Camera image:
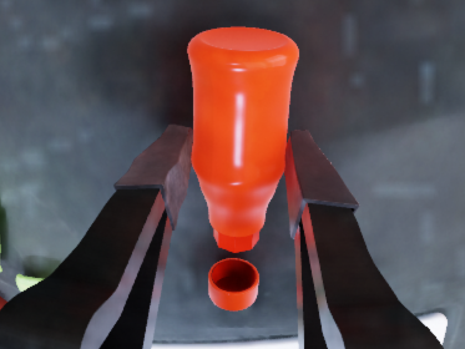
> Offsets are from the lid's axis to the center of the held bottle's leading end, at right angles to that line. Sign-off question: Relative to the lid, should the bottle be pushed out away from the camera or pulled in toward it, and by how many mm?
Out away from the camera, 4.9 mm

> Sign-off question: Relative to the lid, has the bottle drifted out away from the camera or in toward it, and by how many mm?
In toward the camera, 4.9 mm
